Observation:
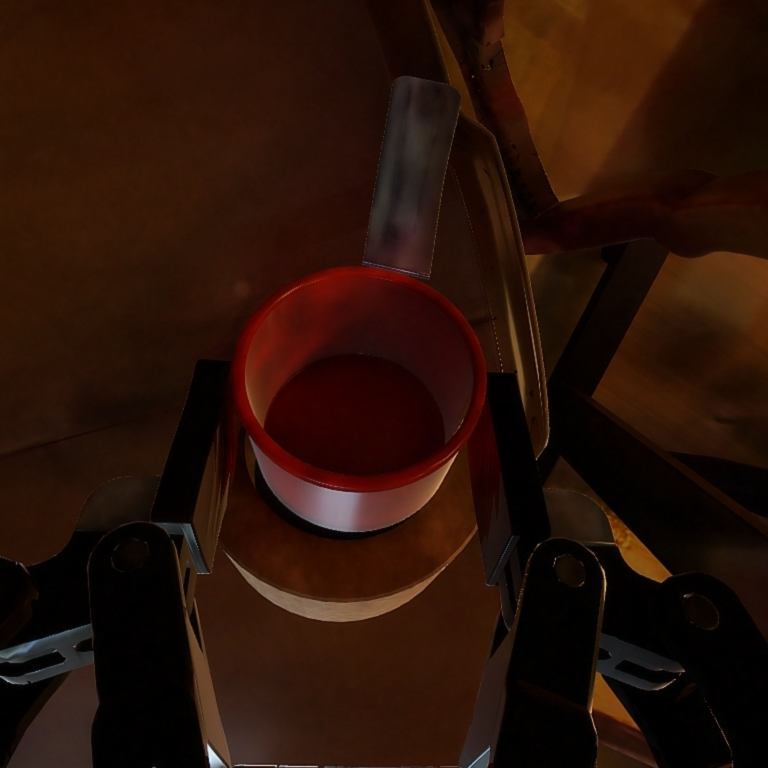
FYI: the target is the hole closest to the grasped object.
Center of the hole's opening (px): (346, 439)
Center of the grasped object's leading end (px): (354, 435)
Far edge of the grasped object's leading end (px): (361, 352)
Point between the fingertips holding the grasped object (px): (358, 384)
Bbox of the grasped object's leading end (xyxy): [255, 352, 450, 532]
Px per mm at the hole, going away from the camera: 3.6
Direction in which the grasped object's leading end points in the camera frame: [-0.08, 0.48, 0.88]
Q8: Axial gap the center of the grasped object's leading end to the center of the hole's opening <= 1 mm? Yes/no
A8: Yes
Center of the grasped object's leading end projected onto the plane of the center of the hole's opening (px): (354, 436)
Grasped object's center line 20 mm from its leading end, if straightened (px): (358, 401)
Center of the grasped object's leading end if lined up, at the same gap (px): (346, 438)
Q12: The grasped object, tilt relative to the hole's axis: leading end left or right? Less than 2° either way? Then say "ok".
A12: ok
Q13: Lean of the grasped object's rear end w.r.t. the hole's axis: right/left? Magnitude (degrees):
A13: 0°
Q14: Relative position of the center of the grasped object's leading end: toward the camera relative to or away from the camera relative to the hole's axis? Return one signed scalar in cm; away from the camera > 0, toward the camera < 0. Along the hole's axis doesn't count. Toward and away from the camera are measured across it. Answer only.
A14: 0.09
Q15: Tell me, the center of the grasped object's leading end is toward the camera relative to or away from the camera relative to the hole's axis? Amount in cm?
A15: Away, 0.09 cm
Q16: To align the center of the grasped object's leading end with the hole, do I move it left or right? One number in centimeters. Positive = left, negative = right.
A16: 0.20
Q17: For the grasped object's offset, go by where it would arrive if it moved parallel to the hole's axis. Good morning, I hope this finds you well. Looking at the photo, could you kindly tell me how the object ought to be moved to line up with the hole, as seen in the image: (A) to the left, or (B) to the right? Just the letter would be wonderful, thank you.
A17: A
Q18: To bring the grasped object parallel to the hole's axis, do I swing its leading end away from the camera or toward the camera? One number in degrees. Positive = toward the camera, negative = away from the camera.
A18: -1
